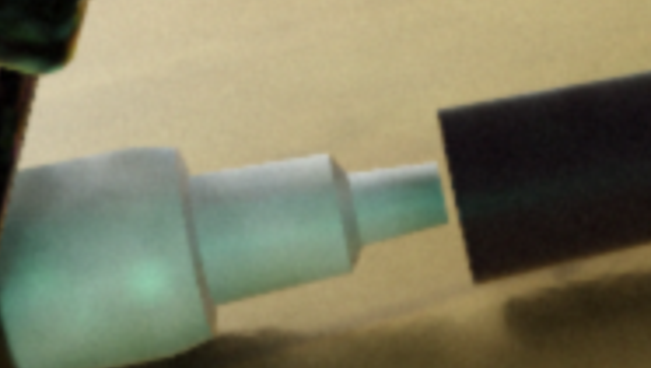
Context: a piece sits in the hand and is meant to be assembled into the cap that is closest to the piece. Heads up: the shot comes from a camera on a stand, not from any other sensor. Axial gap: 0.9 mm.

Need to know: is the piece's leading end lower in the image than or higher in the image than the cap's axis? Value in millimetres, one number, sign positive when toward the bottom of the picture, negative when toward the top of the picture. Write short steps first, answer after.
Leading end at (442, 193), cap at (455, 197)
Gap along the axis ≈ 0.9 mm
Pushed straight in, it lands at (453, 190)
Its miss has a component of 7.3 px toward the top of the picture
Scale that way ≈ 12.51 px/mm
Offset = 7.3 / 12.51 = 0.6 mm
Answer: -0.6

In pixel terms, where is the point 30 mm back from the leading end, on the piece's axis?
(79, 266)

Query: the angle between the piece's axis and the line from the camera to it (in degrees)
89°

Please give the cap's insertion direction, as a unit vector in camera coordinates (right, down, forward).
[0.98, -0.21, -0.05]

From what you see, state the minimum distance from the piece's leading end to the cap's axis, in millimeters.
2.0 mm

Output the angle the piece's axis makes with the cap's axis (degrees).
1°
